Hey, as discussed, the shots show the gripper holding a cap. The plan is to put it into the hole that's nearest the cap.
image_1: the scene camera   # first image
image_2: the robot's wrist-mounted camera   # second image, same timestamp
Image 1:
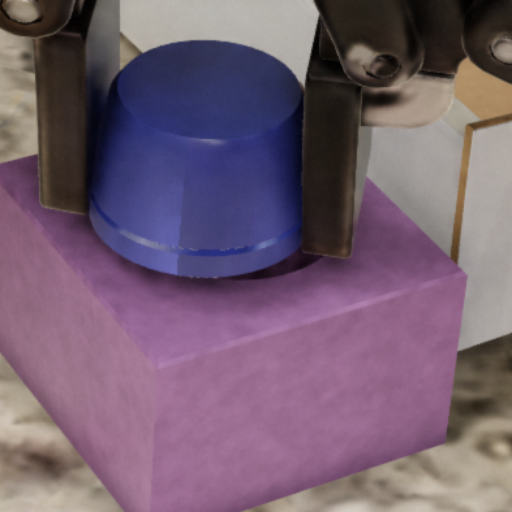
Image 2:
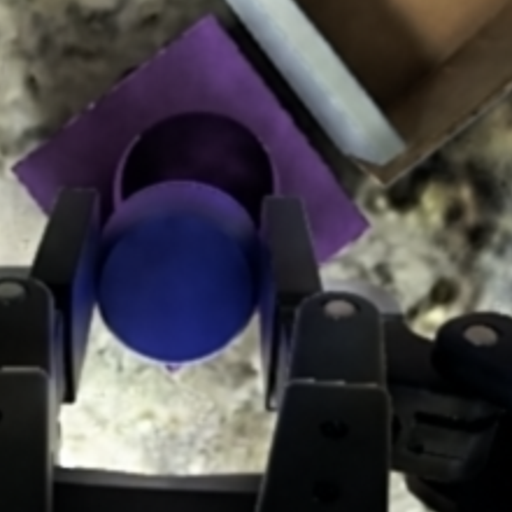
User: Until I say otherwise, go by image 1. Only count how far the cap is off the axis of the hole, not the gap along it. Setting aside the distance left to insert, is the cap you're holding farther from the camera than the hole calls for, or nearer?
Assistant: Nearer
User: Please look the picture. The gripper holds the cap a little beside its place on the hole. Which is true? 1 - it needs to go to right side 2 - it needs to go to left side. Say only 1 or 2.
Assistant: 1
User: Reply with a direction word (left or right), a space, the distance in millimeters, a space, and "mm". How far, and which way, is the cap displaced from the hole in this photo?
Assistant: left 4.4 mm
